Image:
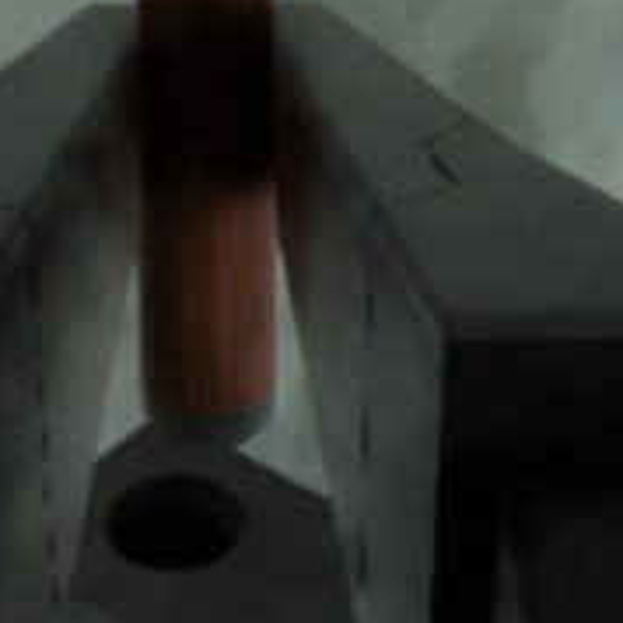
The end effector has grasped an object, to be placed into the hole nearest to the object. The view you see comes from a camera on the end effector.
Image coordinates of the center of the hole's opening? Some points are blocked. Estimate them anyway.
[175, 521]
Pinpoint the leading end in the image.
[209, 412]
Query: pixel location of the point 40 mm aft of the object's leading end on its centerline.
[206, 52]
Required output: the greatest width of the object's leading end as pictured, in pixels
130 px
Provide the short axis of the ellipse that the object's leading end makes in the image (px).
94 px
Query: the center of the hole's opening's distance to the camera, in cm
23.1 cm
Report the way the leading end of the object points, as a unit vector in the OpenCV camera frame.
[-0.03, 0.80, 0.59]
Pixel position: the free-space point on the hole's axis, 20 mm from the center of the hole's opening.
[171, 344]
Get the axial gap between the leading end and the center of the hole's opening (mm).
12 mm
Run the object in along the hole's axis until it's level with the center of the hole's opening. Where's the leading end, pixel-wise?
[211, 520]
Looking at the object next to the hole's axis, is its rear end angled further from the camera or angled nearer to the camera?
nearer
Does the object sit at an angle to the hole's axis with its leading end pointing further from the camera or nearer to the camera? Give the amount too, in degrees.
further, 7°
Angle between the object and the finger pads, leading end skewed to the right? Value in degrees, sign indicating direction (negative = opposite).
0
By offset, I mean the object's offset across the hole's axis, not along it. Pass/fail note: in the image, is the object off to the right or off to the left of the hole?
Off to the right
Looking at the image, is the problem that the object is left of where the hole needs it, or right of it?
It's right of it.
